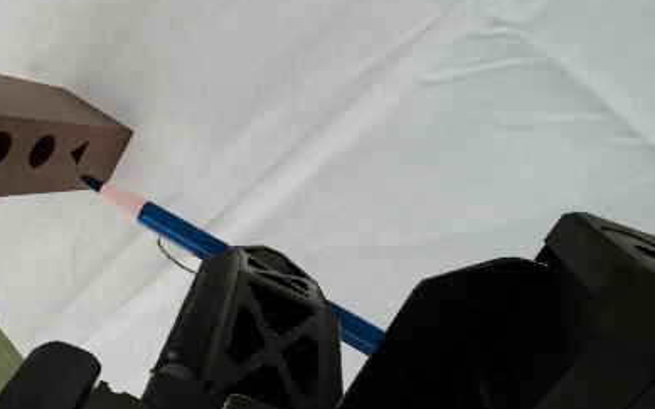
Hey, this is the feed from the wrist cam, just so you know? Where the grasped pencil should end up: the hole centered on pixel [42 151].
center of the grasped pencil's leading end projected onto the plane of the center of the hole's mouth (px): [54, 158]
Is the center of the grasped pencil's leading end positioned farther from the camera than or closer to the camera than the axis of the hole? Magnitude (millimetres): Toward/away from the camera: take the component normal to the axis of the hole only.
8.1 mm farther
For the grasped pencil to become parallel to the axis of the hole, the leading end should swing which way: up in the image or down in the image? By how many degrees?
5° up
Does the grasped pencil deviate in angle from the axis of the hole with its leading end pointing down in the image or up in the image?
down
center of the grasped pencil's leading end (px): [80, 176]
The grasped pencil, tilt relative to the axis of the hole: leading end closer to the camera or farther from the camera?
closer
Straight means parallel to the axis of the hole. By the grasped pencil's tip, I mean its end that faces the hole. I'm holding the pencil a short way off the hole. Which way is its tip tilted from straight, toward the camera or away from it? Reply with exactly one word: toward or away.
toward
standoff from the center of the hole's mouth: 10.5 mm
